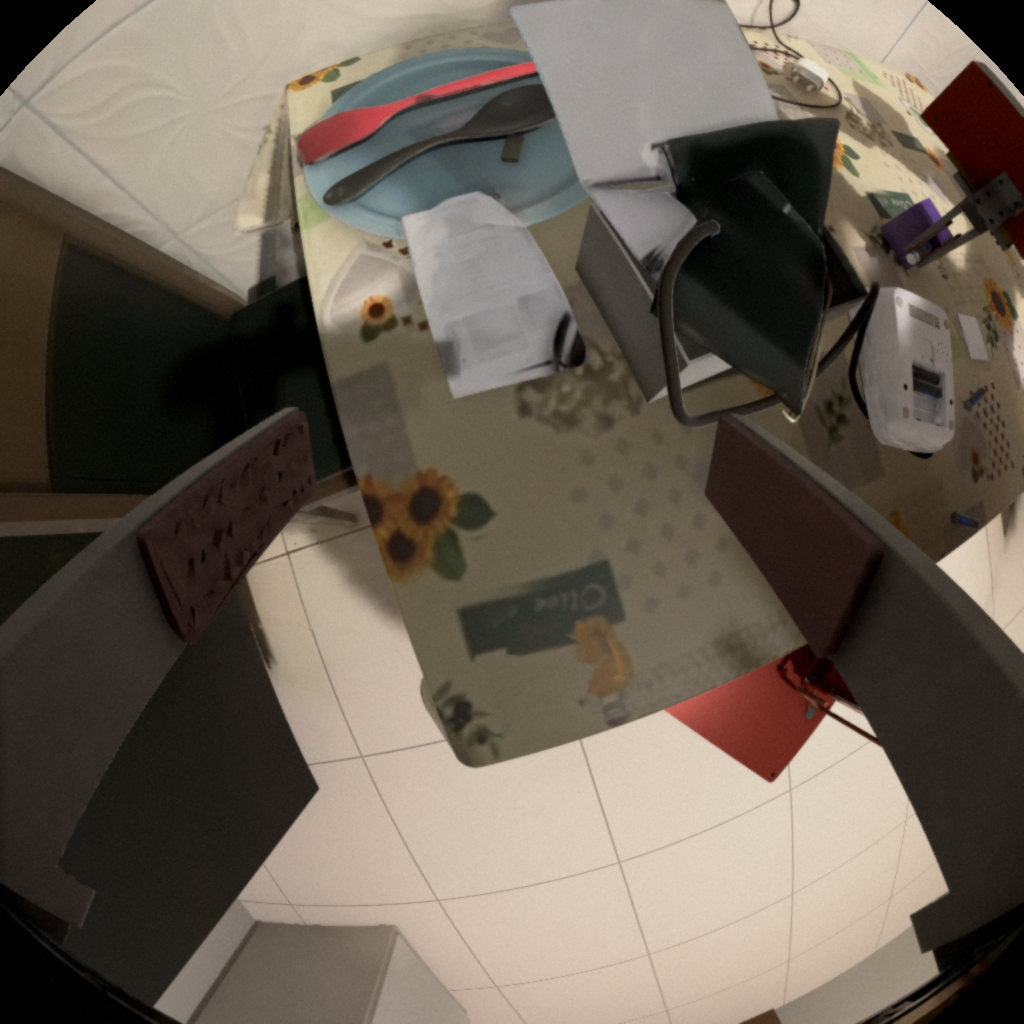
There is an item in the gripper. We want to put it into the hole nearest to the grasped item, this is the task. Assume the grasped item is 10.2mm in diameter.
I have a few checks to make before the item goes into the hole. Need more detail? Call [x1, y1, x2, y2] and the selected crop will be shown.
[880, 180, 980, 280]
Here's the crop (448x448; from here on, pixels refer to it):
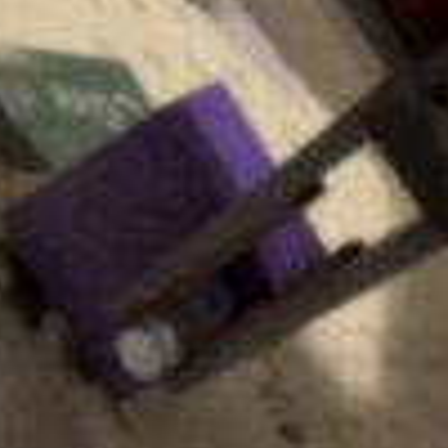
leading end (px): (213, 297)
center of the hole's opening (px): (226, 279)
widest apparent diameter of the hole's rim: 54 px
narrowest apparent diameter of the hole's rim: 39 px
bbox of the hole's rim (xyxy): [204, 254, 248, 304]
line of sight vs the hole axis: 27 degrees
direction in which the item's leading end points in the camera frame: [0.82, -0.57, -0.02]
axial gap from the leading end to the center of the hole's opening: 2 mm
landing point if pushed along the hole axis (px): (217, 294)
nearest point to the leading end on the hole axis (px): (222, 282)
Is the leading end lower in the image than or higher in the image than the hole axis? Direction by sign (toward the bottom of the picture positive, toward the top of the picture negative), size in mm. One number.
+4
